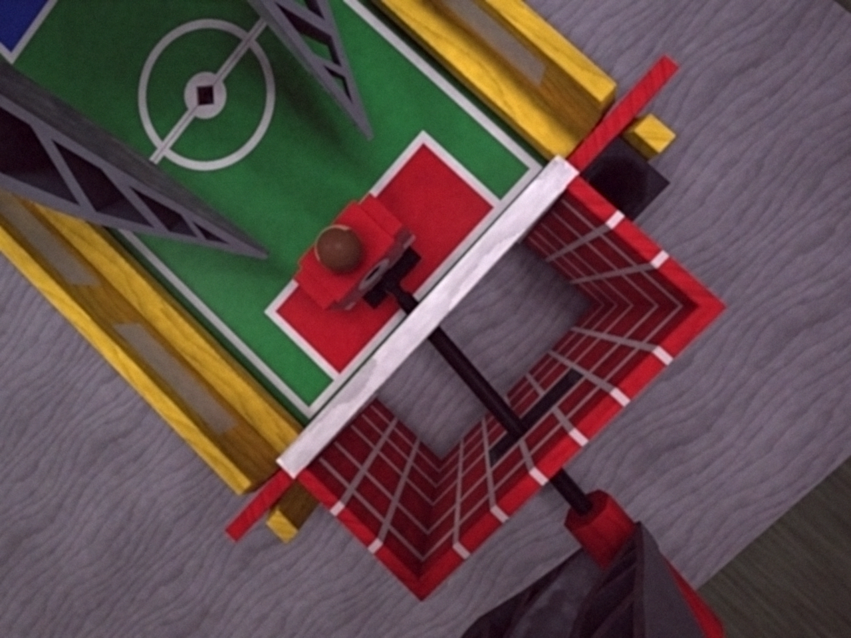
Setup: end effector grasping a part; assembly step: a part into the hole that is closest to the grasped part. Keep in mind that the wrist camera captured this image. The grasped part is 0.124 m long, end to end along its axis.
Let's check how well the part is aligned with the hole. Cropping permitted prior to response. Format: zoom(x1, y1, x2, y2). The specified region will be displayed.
zoom(320, 220, 420, 320)
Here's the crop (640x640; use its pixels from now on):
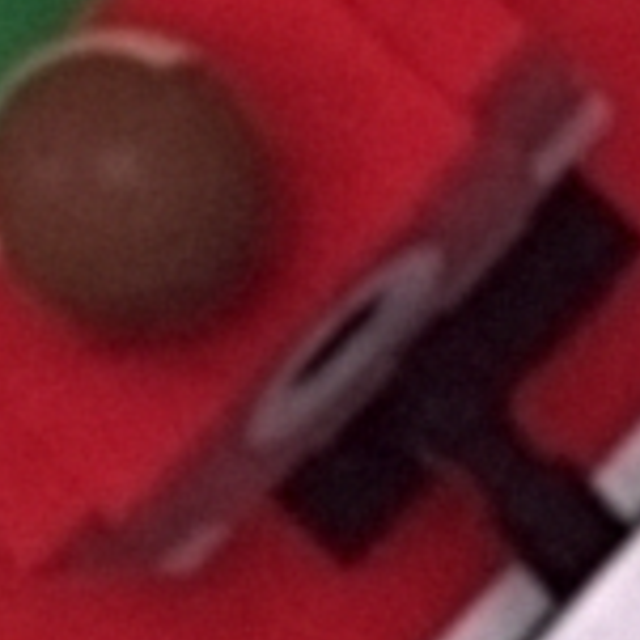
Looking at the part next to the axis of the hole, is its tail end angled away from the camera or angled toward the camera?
Toward
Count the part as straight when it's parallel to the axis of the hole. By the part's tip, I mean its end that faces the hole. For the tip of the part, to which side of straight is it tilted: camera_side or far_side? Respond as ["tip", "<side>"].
["tip", "far_side"]
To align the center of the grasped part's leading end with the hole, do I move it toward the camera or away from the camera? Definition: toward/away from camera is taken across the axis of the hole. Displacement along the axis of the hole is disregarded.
Toward
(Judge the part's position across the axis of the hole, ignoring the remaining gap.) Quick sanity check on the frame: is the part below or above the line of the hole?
Above
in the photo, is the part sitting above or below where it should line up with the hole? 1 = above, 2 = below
1
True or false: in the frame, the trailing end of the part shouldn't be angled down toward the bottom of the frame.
True
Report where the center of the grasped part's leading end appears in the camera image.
(413, 359)
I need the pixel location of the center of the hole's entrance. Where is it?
(344, 346)
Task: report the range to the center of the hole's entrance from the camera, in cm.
11.4 cm
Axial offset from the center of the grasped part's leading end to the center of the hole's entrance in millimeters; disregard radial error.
2 mm
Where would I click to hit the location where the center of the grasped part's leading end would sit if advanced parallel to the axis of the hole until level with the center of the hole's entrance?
(378, 326)
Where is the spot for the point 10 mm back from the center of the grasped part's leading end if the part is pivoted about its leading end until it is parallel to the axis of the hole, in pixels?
(571, 507)
